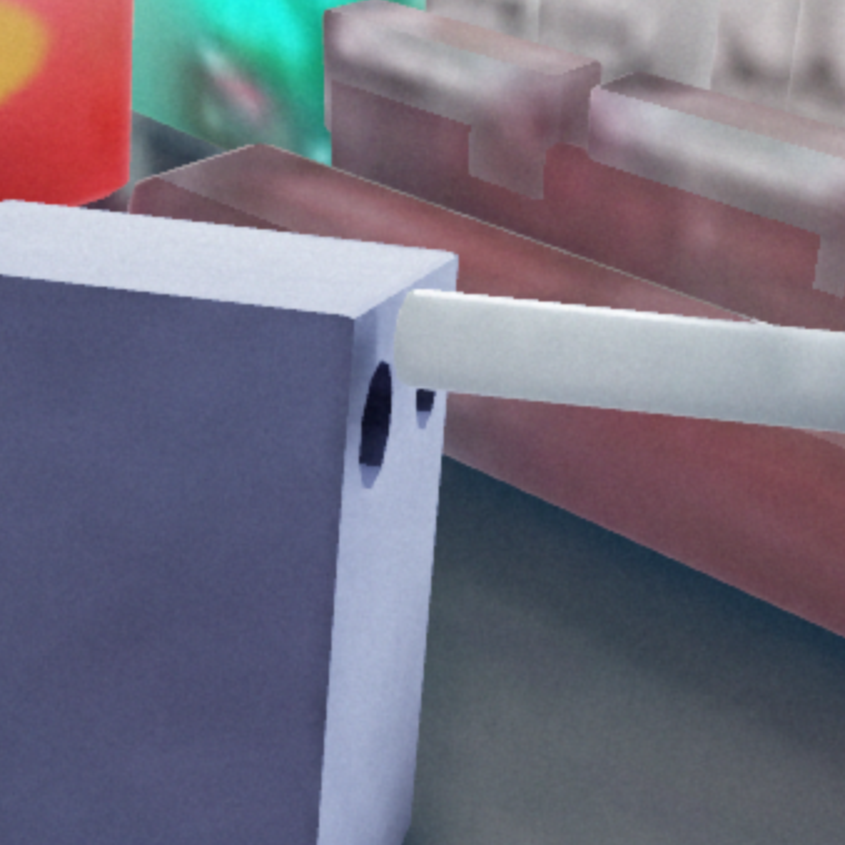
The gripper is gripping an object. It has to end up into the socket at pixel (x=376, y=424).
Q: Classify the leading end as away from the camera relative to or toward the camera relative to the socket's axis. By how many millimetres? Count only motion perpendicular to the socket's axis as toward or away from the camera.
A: Toward, 6.1 mm
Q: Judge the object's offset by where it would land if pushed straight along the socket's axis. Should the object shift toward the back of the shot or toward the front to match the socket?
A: Toward the back
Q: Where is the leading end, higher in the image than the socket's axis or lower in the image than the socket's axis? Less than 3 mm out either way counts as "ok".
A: Higher
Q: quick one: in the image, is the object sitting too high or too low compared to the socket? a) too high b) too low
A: a
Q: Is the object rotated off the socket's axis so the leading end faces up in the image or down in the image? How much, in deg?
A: Down, 1 degree
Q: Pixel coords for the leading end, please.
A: (402, 337)
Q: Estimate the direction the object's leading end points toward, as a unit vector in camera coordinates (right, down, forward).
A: [-0.99, -0.10, 0.02]
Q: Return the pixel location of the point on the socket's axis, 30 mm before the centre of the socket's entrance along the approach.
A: (804, 476)
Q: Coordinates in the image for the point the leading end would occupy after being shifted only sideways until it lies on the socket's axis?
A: (408, 428)
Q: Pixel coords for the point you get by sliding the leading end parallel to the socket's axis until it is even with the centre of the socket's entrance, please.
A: (368, 333)
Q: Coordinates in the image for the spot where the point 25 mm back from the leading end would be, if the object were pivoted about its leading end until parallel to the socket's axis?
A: (781, 382)
